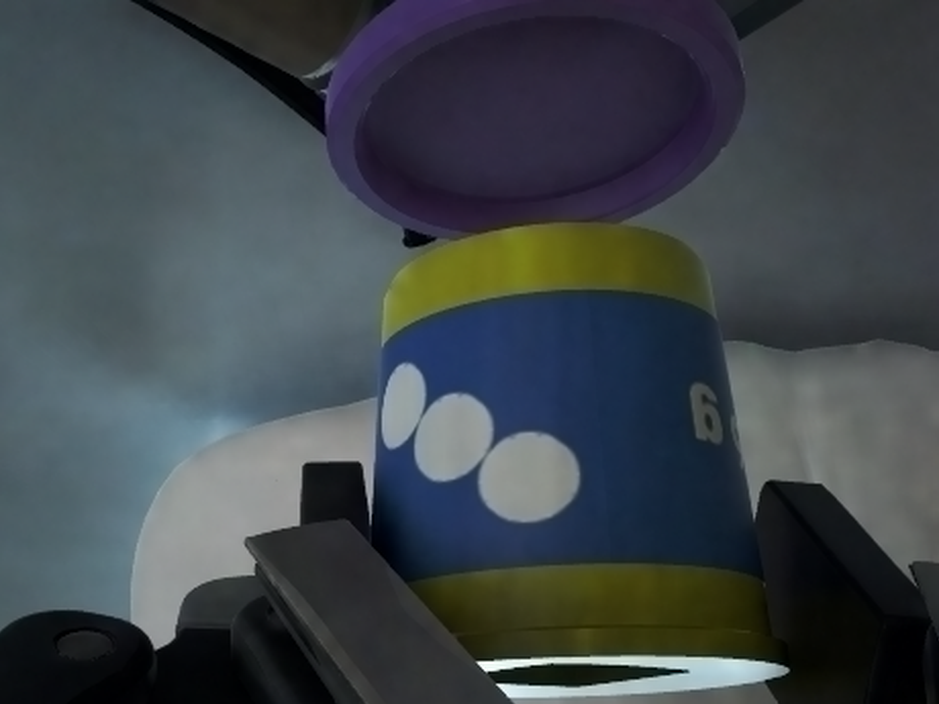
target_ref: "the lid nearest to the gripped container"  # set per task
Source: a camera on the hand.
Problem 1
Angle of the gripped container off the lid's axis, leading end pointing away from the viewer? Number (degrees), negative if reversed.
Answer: -9
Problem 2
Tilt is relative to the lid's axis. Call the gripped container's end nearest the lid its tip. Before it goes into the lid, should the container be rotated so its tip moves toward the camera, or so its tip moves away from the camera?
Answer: It should be rotated so its tip moves away from the camera.
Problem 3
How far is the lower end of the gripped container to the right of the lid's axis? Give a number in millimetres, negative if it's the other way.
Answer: 0.1
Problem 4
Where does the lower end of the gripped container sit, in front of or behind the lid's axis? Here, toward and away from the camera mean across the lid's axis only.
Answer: Behind
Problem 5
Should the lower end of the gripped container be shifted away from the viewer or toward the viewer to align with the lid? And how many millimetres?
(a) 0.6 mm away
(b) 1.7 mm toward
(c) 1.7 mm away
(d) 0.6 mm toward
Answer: d
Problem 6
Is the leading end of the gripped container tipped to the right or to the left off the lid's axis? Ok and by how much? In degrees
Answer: Right, 1°
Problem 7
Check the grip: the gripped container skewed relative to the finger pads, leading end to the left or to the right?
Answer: Left
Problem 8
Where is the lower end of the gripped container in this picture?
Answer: (542, 284)
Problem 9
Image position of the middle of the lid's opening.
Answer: (530, 136)
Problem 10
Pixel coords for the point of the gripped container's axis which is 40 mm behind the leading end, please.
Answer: (560, 617)
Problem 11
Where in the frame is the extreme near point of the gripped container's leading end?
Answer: (537, 220)
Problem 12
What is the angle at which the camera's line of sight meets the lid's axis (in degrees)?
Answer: 54°
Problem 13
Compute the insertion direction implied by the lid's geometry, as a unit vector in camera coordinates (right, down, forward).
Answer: [0.00, -0.93, 0.38]
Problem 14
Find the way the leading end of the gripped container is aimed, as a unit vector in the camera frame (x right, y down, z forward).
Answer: [-0.01, -0.97, 0.23]
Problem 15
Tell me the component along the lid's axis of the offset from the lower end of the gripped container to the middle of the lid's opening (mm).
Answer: 20.9 mm
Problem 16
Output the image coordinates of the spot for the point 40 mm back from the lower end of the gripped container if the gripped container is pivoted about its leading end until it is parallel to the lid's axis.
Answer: (566, 604)
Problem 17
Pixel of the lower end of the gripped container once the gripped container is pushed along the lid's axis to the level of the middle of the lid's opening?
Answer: (531, 139)
